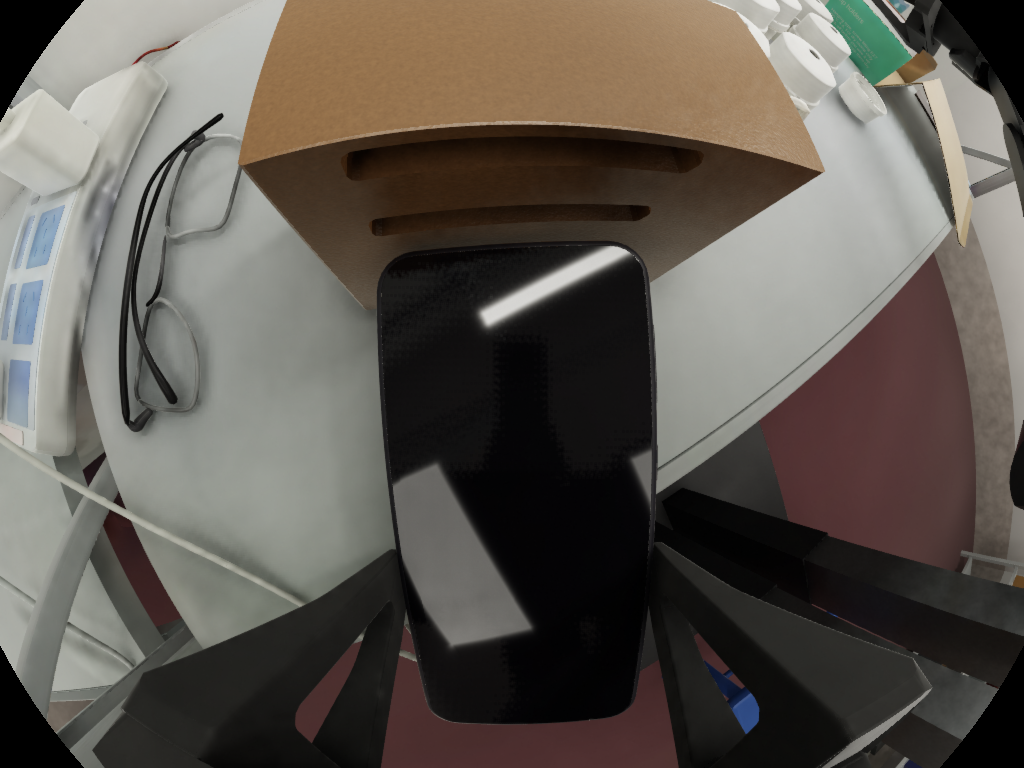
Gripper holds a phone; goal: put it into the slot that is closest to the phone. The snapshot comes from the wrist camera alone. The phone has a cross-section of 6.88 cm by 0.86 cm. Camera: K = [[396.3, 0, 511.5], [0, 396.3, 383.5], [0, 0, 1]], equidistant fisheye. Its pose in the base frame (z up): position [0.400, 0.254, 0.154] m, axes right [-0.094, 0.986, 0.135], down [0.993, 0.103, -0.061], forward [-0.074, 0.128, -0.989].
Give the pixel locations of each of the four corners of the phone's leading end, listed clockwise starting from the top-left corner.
[394, 250], [628, 238], [621, 247], [403, 258]
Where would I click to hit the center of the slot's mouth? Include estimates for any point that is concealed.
[518, 214]
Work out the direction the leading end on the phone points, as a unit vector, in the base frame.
[-0.98, -0.15, 0.09]
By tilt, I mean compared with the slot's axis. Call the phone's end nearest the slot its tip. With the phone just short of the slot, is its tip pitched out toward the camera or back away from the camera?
Out toward the camera
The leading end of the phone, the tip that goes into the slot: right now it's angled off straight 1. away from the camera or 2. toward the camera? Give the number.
2
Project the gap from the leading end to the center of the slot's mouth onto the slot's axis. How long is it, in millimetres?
4.8 mm
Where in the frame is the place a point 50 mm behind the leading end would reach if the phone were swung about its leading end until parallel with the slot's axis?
[538, 447]
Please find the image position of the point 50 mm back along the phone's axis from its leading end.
[519, 447]
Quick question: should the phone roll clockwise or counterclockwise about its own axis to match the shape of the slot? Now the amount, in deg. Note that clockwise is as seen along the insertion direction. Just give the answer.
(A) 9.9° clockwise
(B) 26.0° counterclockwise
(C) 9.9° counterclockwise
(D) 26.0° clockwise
A
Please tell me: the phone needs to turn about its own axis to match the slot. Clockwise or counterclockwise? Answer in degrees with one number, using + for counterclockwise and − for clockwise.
-9.9
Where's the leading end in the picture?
[511, 245]
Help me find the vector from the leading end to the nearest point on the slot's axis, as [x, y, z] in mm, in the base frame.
[-0.3, 1.4, 7.5]
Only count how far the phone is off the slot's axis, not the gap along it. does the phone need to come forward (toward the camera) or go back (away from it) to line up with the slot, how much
forward, 7.1 mm
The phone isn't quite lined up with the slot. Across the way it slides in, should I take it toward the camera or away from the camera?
toward
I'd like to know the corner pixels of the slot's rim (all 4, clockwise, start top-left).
[366, 220], [657, 206], [641, 221], [373, 237]
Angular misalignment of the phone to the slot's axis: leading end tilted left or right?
Right
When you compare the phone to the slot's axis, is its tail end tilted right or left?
Left
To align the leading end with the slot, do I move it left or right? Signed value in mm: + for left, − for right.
-2.9
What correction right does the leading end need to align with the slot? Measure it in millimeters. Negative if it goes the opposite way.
2.9
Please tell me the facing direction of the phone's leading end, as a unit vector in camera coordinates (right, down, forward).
[-0.04, -1.00, -0.03]
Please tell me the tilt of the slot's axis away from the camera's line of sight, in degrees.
63.4°
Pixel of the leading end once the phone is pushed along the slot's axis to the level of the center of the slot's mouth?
[508, 228]
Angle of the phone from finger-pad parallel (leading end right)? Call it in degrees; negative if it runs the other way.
-0.5
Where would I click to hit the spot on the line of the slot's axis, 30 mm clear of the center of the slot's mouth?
[536, 337]
